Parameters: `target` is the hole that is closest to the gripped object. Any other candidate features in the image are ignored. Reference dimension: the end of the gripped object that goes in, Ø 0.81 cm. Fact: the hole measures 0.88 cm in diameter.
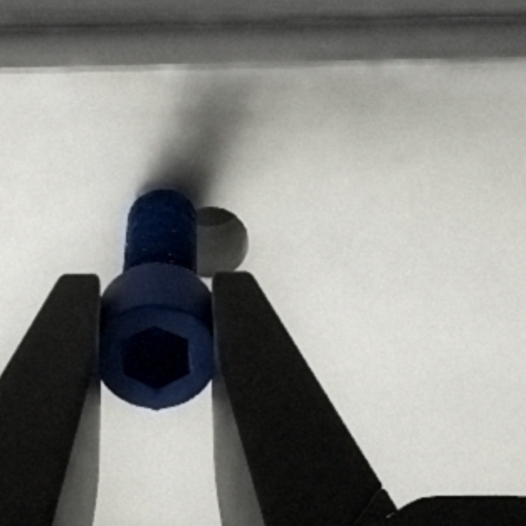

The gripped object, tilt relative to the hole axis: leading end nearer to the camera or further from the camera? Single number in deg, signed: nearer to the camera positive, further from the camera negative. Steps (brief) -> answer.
If it were straight, the gripped object would be seen about 25° from end-on
It's seen about 30° from end-on
Its back end leans 30 - 25 = 5° further from the camera, so its leading end points nearer to the camera
Answer: 5
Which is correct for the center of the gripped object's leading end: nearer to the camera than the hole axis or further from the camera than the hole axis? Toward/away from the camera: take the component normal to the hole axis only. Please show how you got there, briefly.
Leading end at [162, 217], hole at [210, 242]
Gap along the axis ≈ 0.6 mm
Pushed straight in, it lands at [162, 215]
Its miss has a component of 27.3 px nearer to the camera
Scale that way ≈ 7.75 px/mm
Offset = 27.3 / 7.75 = 3.5 mm
Answer: Nearer
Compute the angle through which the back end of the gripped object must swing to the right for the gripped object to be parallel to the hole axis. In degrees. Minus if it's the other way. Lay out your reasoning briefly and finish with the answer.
Leading end at [162, 217]
20 mm back along its center line: [157, 312]
If it were straight, that would be at [159, 298]
The difference has a component of 1.6 px to the left
At about 9.45 px/mm, that's 1.6 / 9.45 = 0.2 mm
Its back end leans asin(0.2 / 20) = 1° that way, so its leading end points to the right
Answer: 1
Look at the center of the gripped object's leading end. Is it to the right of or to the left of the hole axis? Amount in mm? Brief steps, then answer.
Leading end at [162, 217], hole at [210, 242]
Gap along the axis ≈ 0.6 mm
Pushed straight in, it lands at [162, 215]
Its miss has a component of 48.3 px to the left
Scale that way ≈ 8.43 px/mm
Offset = 48.3 / 8.43 = 5.7 mm
Answer: 5.7 mm left
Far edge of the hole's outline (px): [210, 277]
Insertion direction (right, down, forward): [0.00, -0.25, 0.97]
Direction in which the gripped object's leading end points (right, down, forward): [0.01, -0.33, 0.94]
